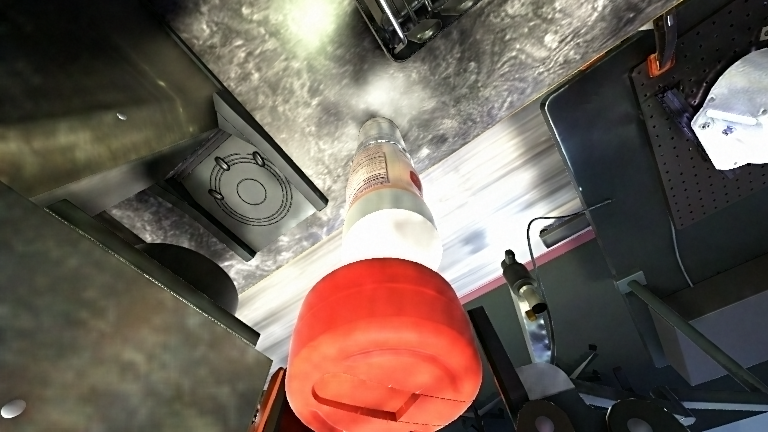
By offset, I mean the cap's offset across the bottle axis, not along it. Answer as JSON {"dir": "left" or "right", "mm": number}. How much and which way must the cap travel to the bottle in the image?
{"dir": "right", "mm": 8.5}
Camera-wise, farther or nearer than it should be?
Nearer
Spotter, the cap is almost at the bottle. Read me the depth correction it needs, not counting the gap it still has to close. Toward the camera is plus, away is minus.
-5.0 mm
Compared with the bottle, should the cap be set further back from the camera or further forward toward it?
Further back
